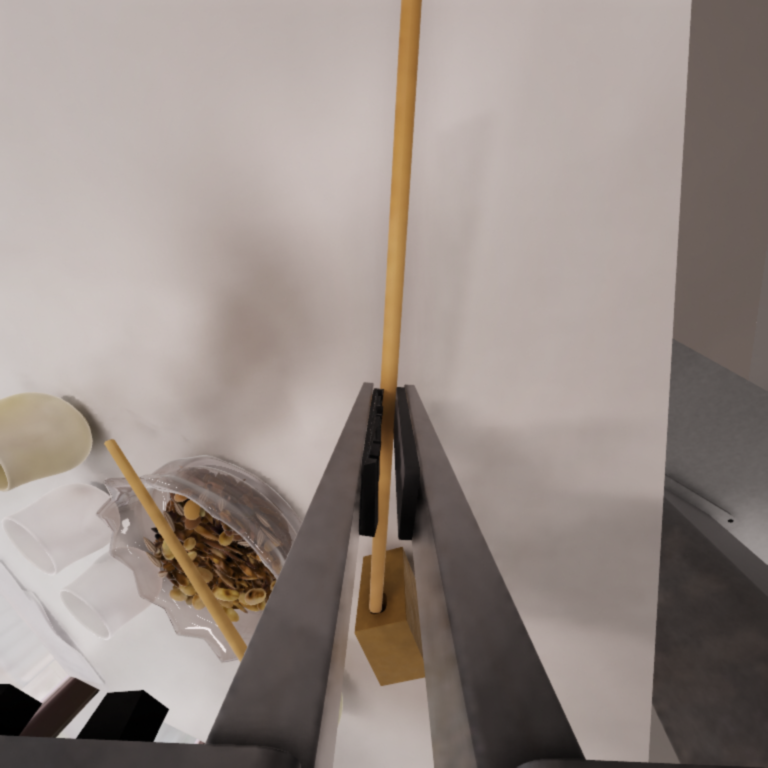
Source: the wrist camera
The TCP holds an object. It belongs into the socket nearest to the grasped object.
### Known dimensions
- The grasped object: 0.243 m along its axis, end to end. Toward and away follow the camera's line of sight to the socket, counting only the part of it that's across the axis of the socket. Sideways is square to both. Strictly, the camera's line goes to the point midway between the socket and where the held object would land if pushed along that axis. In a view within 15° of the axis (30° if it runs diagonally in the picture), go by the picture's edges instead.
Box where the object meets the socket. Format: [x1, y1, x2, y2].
[310, 540, 410, 640]
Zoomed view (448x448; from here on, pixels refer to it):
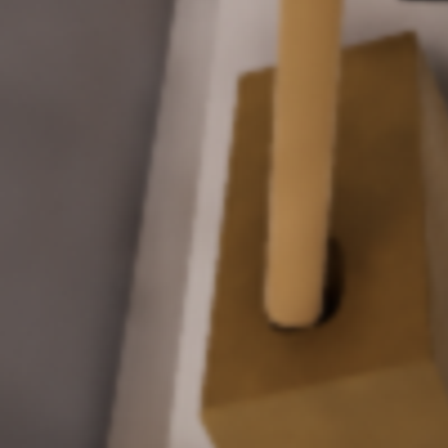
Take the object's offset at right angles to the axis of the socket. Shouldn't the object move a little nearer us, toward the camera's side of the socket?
No
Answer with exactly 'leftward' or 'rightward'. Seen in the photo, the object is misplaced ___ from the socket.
leftward
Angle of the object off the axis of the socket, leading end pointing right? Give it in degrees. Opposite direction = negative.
-16
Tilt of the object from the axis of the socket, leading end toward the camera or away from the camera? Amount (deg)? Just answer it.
away, 16 degrees
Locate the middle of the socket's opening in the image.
x=305, y=283
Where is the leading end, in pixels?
x=293, y=297
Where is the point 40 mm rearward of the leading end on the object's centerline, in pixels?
x=307, y=68
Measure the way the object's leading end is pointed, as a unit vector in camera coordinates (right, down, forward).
[-0.05, 0.94, 0.34]
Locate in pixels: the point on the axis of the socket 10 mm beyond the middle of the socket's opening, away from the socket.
x=278, y=224
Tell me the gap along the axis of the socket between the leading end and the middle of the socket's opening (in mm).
2.0 mm
